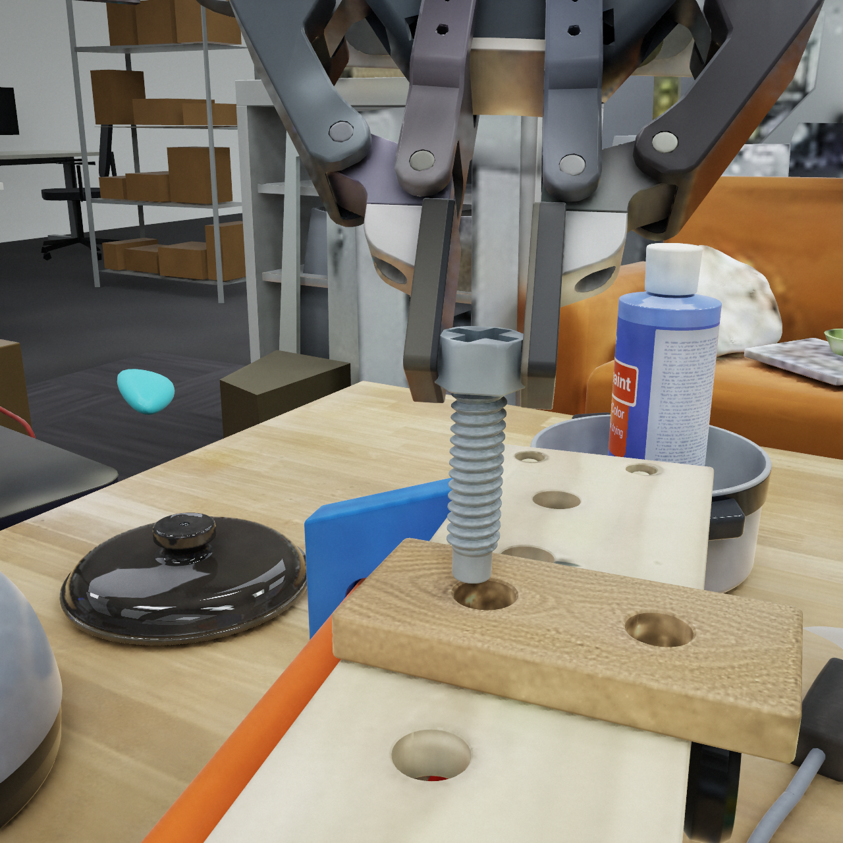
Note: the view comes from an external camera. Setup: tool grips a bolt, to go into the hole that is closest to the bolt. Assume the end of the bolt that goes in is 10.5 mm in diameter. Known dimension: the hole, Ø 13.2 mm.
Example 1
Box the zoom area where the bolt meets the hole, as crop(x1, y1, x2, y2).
crop(300, 360, 610, 670)
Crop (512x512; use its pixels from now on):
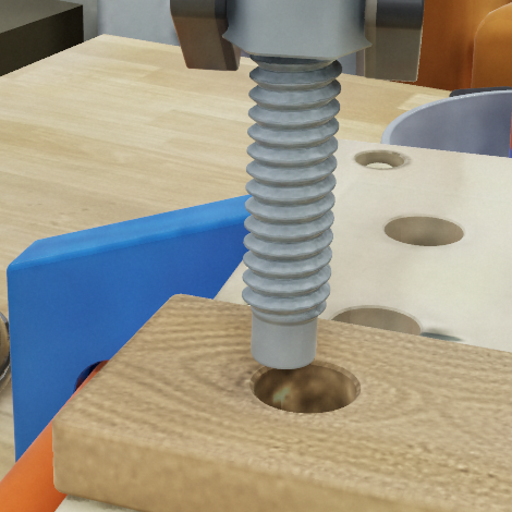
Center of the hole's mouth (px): [305, 385]
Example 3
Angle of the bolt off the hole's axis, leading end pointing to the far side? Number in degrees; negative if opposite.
-1
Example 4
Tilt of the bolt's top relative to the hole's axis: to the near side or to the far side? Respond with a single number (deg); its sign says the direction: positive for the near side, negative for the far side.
-1
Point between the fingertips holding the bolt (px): [298, 46]
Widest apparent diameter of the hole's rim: 104 px
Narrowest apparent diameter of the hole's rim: 50 px
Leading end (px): [283, 356]
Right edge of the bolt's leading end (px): [315, 358]
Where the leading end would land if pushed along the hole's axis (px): [282, 378]
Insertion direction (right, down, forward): [0.00, 0.95, 0.31]
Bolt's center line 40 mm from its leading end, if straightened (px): [289, 58]
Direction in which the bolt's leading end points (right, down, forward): [-0.02, 0.96, 0.29]
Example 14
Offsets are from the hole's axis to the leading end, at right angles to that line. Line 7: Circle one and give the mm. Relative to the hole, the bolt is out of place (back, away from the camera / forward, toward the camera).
Back, away from the camera, 1.8 mm
